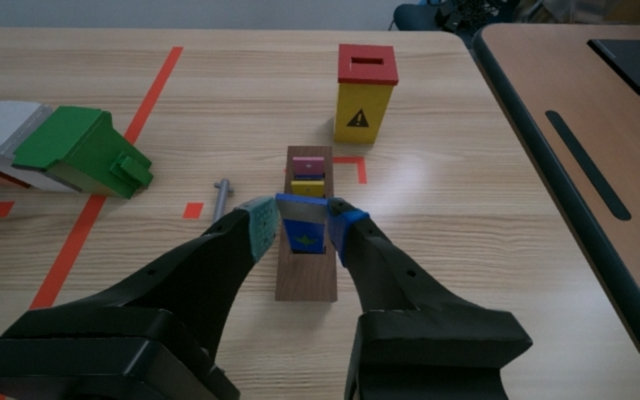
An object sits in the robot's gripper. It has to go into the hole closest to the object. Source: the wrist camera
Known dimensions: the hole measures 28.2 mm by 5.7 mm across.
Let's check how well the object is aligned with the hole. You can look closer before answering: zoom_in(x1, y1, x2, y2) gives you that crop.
zoom_in(270, 180, 370, 280)
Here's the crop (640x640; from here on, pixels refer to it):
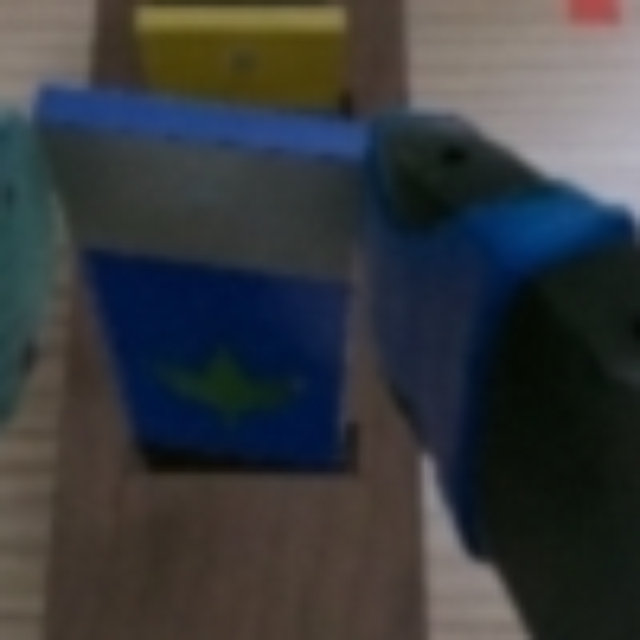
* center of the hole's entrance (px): [239, 450]
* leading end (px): [237, 443]
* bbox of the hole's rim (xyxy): [123, 425, 354, 476]
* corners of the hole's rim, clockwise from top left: [126, 425], [354, 425], [354, 476], [123, 476]
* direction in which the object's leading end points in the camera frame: [-0.01, 0.52, 0.85]
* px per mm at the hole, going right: 7.9
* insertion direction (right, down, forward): [-0.01, 0.45, 0.89]
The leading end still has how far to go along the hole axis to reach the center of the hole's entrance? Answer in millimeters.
Unclear when looking along the axis: probably 0 to 19 mm. A look from the side would settle it.
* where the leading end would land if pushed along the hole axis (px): [238, 448]
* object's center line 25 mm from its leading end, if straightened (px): [227, 385]
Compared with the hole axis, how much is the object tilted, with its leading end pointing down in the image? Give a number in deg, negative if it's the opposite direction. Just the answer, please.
+5
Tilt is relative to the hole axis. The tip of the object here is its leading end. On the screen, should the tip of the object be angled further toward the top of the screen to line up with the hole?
Yes
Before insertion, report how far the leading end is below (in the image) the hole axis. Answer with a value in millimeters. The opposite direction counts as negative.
-0.3
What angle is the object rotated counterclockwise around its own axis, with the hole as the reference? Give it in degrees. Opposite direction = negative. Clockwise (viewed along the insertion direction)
-8
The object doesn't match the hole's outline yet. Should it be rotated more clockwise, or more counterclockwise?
It should be rotated more counterclockwise.
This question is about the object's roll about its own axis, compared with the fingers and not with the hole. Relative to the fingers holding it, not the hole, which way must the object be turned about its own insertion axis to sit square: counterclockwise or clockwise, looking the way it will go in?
Counterclockwise
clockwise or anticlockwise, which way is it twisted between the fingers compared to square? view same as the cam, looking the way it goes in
clockwise
